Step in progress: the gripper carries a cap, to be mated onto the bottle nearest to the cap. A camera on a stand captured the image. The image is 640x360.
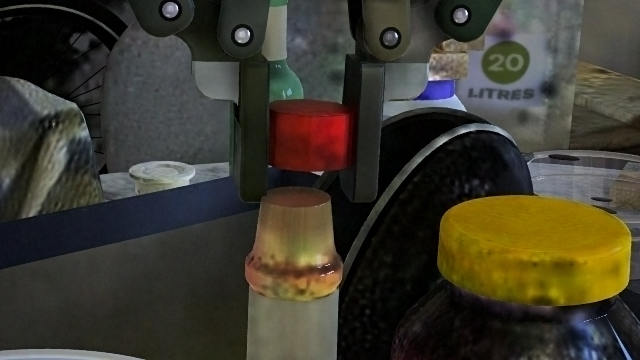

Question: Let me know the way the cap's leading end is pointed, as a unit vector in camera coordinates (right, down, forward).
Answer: [-0.05, 0.97, 0.24]
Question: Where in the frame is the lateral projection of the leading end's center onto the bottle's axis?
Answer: (296, 170)
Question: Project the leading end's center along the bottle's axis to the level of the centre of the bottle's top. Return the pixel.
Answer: (305, 186)
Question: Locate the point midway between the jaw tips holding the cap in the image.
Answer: (302, 193)
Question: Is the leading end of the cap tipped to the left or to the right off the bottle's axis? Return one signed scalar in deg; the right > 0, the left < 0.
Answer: -1
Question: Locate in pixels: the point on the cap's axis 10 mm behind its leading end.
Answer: (307, 124)
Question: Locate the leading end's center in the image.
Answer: (306, 160)
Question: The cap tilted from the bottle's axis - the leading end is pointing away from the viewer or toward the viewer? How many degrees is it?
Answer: Toward, 3 degrees
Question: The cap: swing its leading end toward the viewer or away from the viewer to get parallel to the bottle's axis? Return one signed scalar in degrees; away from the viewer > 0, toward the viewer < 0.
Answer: 3
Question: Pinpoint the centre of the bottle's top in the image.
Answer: (296, 196)
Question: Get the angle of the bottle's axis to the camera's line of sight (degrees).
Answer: 72 degrees
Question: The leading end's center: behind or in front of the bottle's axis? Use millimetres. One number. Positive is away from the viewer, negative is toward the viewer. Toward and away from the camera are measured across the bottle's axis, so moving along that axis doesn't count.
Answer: 9
